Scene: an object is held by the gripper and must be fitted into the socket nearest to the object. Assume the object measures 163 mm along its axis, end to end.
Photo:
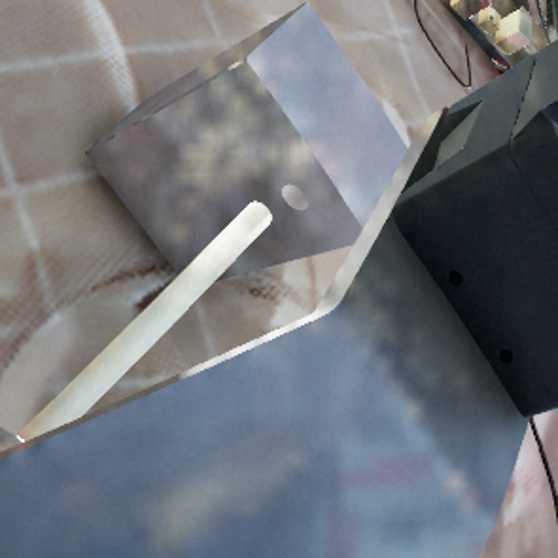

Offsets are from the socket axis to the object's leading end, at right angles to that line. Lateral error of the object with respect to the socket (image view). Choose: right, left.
Left
